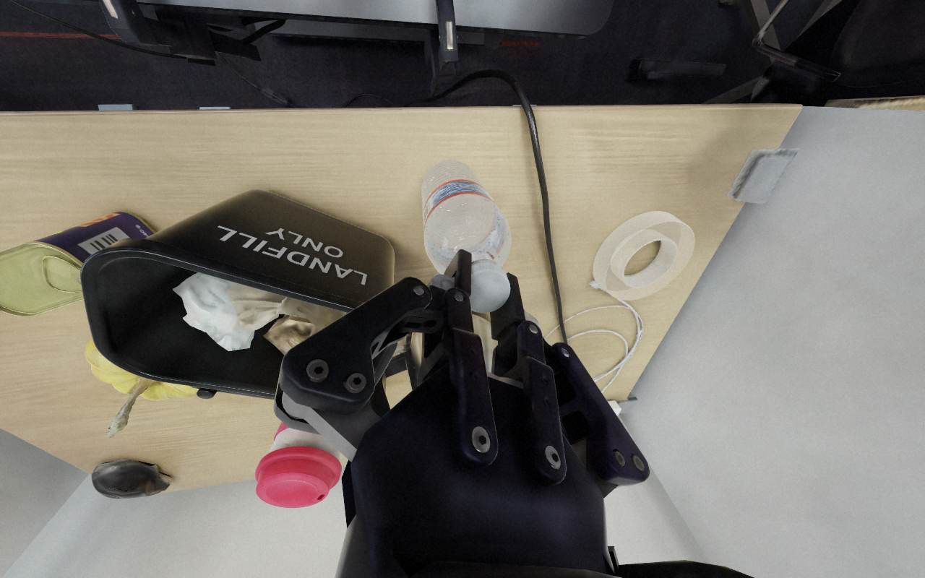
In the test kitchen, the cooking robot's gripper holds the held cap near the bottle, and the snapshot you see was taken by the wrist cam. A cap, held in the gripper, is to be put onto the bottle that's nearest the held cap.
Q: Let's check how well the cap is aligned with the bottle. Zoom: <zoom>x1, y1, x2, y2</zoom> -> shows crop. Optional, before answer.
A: <zoom>430, 220, 530, 320</zoom>
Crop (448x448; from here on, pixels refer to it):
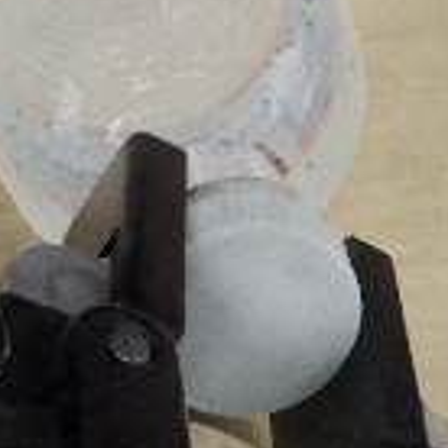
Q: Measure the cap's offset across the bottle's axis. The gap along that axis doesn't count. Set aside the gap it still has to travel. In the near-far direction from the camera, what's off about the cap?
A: It's too near the camera.
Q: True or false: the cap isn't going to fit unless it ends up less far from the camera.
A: False
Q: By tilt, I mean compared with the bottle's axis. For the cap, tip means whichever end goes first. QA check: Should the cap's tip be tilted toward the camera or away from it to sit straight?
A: The tip should be tilted 7.9° toward the camera.
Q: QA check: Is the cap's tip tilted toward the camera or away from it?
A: The tip is tilted 7.9° away from the camera.
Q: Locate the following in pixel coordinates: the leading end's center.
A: [235, 279]
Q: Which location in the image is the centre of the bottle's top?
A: [222, 244]
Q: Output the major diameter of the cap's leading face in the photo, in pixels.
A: 225
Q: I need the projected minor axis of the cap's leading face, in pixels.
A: 195
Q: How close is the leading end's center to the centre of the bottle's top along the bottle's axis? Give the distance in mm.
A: 10.9 mm
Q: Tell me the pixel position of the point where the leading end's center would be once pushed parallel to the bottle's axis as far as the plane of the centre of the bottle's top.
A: [219, 234]
